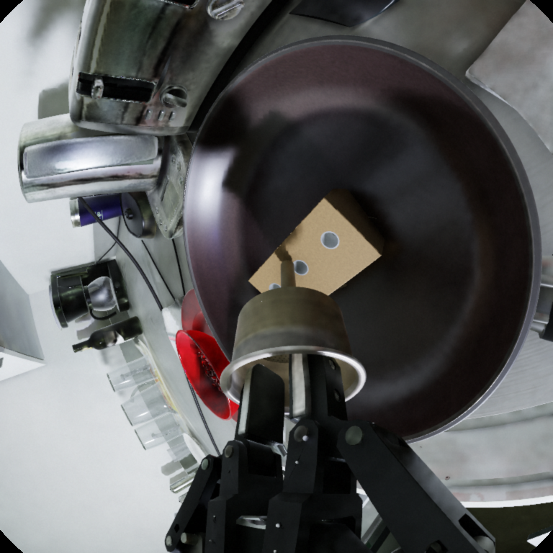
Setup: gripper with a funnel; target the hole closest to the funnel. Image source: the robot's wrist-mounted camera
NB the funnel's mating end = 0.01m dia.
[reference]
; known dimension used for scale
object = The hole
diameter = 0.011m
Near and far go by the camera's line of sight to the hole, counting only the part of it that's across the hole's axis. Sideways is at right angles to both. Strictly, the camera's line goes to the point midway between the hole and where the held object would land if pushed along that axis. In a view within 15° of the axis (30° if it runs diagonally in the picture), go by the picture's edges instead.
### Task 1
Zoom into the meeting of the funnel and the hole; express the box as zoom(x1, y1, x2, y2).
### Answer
zoom(230, 210, 330, 310)
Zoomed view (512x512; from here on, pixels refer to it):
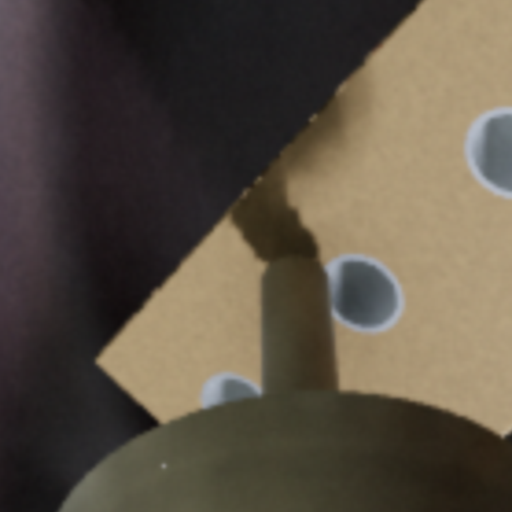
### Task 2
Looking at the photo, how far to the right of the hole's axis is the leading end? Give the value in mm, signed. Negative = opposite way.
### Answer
-8.2
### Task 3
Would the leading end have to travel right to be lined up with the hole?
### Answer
yes
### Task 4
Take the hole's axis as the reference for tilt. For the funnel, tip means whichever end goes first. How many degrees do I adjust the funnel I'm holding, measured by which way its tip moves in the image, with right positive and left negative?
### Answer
24°
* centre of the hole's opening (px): [361, 294]
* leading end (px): [295, 284]
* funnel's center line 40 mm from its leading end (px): [306, 486]
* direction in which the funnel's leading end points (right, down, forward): [0.00, -0.63, 0.78]
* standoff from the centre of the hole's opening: 4.8 mm
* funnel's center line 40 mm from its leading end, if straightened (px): [161, 445]
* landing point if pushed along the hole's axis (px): [308, 268]
